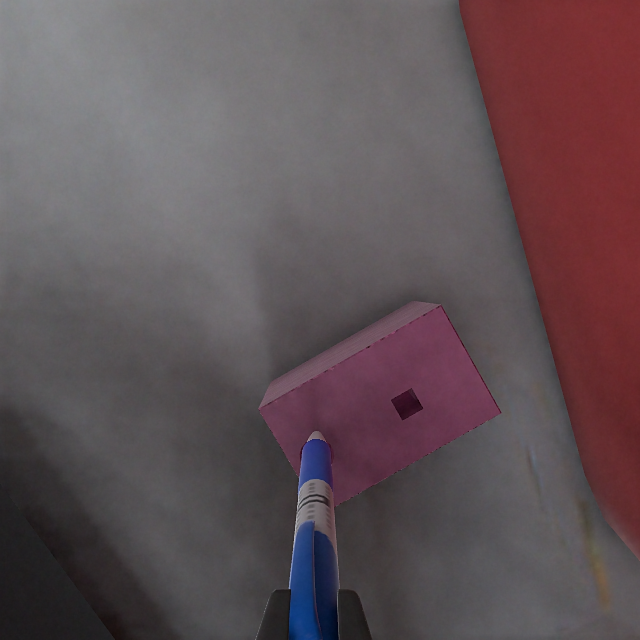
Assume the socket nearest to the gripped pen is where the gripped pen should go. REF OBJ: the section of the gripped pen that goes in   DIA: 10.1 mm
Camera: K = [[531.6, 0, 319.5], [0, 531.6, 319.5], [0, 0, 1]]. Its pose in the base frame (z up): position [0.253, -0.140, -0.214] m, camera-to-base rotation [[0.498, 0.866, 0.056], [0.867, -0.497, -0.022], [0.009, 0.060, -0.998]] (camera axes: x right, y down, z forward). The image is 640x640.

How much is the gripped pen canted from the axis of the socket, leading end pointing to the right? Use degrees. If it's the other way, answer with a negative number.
0
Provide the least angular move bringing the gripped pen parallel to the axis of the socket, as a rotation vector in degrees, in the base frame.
[0, 0, 0]
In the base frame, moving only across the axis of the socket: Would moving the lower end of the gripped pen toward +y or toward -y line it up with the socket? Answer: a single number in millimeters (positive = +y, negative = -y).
-4.3
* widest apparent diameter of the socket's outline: 35 px
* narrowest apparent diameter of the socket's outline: 34 px
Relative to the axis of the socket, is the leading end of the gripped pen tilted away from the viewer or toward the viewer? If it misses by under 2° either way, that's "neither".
neither
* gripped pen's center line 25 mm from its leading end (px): (316, 455)
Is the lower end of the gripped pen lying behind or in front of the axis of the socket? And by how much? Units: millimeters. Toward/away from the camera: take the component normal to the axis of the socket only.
8.7 mm in front
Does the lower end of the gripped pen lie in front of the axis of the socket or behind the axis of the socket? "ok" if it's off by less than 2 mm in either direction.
in front
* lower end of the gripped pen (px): (316, 436)
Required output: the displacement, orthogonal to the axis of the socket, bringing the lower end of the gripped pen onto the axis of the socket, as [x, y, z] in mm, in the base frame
[7.6, -4.3, 0.0]
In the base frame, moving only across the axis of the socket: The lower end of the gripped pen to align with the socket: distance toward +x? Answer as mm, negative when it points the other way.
7.6
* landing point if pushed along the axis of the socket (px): (316, 434)
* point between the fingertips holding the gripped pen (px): (314, 604)
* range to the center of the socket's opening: 22.1 cm
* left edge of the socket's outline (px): (299, 455)
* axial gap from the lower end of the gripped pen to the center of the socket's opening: 3.0 mm
